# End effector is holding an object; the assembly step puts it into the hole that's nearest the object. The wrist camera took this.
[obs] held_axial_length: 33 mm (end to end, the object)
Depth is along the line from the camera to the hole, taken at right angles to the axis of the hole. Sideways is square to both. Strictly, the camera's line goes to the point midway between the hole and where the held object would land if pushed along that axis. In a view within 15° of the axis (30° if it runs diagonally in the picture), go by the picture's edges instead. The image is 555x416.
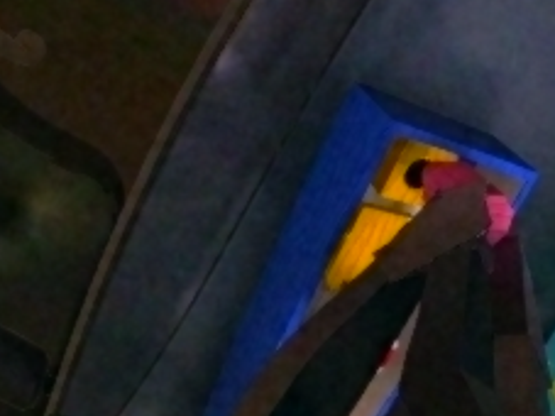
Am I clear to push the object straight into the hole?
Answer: Not yet. Tilt the object's tail end 5° away from the camera, pivoting on its leading end. Move the object 3.7 mm left and 5.1 mm away from the camera. Then guide it straight in.
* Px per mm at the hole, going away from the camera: 2.3
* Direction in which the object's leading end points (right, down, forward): [-0.40, -0.41, 0.82]
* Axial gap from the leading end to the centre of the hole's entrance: 8.7 mm
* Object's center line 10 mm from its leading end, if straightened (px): (448, 187)
